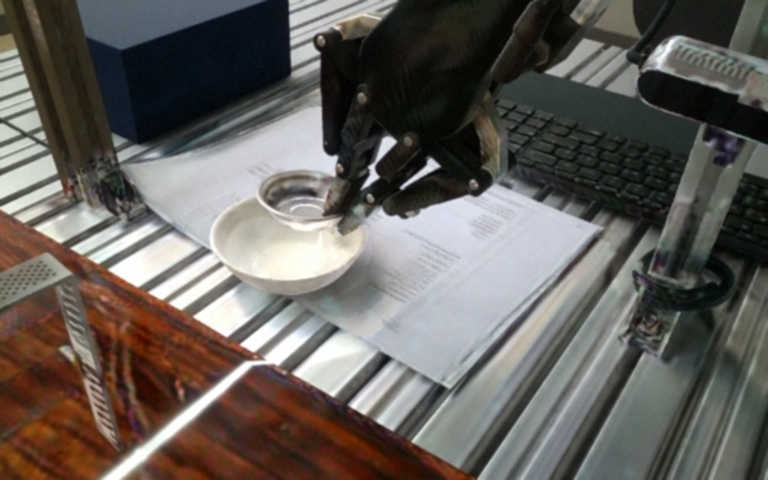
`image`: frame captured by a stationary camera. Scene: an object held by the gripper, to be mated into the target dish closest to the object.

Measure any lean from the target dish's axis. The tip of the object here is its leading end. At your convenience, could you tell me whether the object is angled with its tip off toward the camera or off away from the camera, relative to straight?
Toward

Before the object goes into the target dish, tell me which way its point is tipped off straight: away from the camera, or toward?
Toward

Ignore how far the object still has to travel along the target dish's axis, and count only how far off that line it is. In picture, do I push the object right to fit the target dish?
No

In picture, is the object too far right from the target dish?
Yes

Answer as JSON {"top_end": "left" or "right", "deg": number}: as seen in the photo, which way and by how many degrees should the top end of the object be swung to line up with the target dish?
{"top_end": "left", "deg": 4}
